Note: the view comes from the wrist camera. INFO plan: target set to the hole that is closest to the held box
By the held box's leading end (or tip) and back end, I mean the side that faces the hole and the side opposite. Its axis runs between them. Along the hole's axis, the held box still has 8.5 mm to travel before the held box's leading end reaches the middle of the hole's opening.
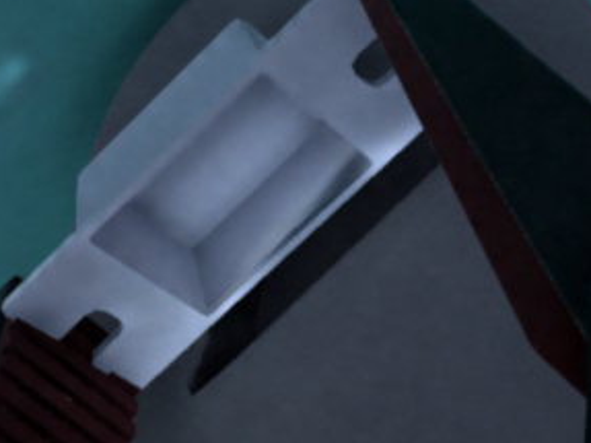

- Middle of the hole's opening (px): (310, 218)
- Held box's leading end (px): (285, 216)
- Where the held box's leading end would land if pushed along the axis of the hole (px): (316, 228)
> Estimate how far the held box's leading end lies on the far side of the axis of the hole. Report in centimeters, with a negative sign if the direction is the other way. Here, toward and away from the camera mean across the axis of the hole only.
-0.14
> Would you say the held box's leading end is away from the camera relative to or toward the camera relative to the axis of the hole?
Toward
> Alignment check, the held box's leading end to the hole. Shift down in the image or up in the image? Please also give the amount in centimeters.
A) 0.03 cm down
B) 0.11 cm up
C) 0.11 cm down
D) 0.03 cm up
B
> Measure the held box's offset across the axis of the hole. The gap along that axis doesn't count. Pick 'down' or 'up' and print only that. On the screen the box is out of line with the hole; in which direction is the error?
down
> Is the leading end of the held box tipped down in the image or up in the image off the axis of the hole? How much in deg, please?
15° down
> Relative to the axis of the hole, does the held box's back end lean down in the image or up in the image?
Up
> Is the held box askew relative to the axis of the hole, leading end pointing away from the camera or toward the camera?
Toward
